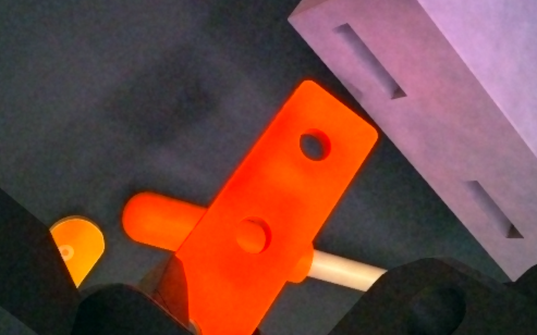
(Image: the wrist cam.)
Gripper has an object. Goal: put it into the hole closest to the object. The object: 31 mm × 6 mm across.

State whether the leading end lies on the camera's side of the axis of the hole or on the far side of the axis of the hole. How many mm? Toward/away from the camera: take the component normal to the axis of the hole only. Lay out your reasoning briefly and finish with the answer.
Leading end at (341, 107), hole at (369, 63)
Gap along the axis ≈ 13.9 mm
Pushed straight in, it lands at (360, 79)
Its miss has a component of 18.6 px away from the camera
Scale that way ≈ 1.83 px/mm
Offset = 18.6 / 1.83 = 10.2 mm
So: far side, 10.2 mm
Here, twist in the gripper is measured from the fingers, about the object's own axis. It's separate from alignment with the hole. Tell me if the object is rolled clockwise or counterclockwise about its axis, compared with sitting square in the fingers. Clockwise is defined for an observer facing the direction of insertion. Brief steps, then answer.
Across its leading end, its midline runs from (306, 80) to (375, 135)
Square in the fingers, that would run from (313, 76) to (367, 138)
So it's rolled about 18° counterclockwise
So: counterclockwise
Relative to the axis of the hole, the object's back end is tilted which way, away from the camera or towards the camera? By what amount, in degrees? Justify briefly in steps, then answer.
If it were straight, the object would be seen about 57° from end-on
It's seen about 58° from end-on
Its back end leans 58 - 57 = 1° away from the camera, so its leading end points towards the camera
So: away, 1°
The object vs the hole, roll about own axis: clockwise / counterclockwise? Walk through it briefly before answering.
Across its leading end, its midline runs from (306, 80) to (375, 135)
Matched to the hole, that would run from (314, 76) to (367, 138)
So it's rolled about 18° counterclockwise
So: counterclockwise
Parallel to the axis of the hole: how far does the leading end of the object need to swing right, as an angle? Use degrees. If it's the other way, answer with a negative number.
-1
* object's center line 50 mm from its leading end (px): (260, 224)
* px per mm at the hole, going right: 3.1
